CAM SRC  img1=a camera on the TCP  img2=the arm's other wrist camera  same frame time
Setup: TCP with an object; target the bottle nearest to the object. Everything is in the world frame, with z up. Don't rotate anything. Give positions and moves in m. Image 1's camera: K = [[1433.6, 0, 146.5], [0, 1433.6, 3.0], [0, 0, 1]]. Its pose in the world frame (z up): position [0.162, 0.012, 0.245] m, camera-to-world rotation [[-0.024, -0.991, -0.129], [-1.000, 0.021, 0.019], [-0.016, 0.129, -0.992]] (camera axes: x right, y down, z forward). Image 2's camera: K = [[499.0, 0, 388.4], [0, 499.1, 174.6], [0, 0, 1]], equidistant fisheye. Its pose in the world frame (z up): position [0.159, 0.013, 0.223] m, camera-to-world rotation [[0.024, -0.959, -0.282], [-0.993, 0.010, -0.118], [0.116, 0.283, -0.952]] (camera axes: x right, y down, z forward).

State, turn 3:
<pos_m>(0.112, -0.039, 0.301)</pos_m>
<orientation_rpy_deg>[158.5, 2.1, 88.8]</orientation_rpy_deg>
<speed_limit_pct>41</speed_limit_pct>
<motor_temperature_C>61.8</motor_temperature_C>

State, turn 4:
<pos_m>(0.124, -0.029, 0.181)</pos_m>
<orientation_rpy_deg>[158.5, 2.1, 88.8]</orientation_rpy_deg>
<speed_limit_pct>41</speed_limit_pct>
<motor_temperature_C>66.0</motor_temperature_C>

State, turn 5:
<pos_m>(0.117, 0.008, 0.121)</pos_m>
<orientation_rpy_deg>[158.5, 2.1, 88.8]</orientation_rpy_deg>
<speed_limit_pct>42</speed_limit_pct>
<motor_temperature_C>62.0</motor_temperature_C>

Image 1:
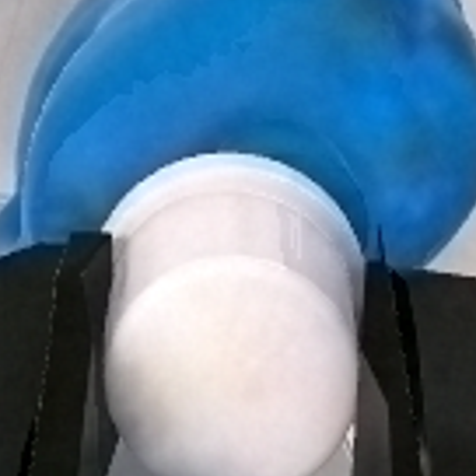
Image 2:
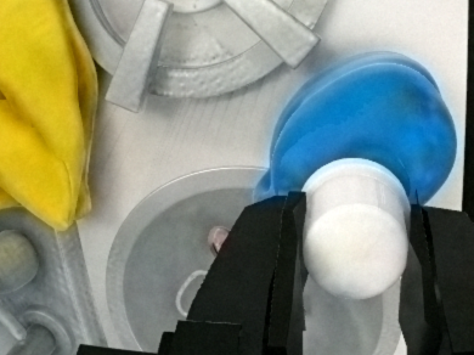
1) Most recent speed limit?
42%

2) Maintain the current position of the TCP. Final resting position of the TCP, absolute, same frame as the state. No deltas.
(0.117, 0.008, 0.121)

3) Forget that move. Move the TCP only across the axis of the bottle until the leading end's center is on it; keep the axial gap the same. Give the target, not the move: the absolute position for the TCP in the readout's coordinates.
(0.122, 0.002, 0.121)

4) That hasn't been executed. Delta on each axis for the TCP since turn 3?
(0.005, 0.047, -0.180)
